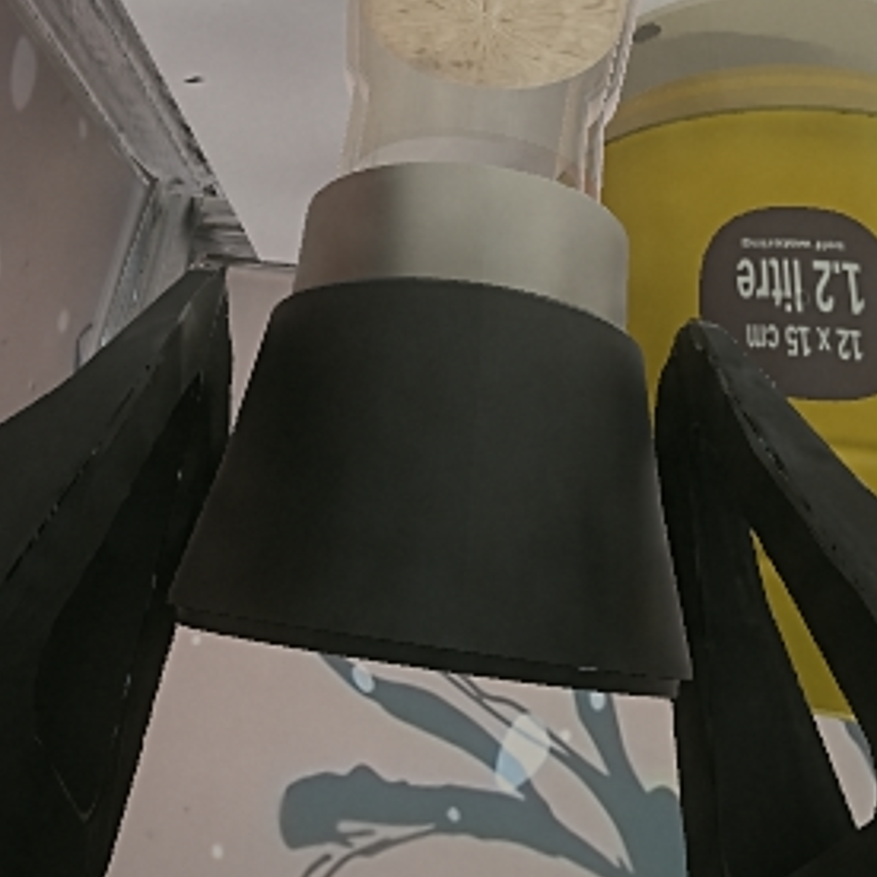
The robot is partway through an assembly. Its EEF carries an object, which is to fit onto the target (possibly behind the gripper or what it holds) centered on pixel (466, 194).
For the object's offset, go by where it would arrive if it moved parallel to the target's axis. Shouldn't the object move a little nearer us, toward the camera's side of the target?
No
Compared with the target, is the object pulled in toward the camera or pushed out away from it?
Pulled in
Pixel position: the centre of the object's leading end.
(464, 235)
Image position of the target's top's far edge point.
(460, 245)
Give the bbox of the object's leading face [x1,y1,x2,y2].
[307, 160, 627, 290]
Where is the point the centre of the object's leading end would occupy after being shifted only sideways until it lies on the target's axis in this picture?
(460, 239)
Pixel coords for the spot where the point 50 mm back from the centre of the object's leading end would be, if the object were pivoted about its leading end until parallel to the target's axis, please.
(419, 604)
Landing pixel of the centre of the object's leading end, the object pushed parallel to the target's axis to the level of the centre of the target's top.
(469, 189)
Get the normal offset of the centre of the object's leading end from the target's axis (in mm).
1.8 mm
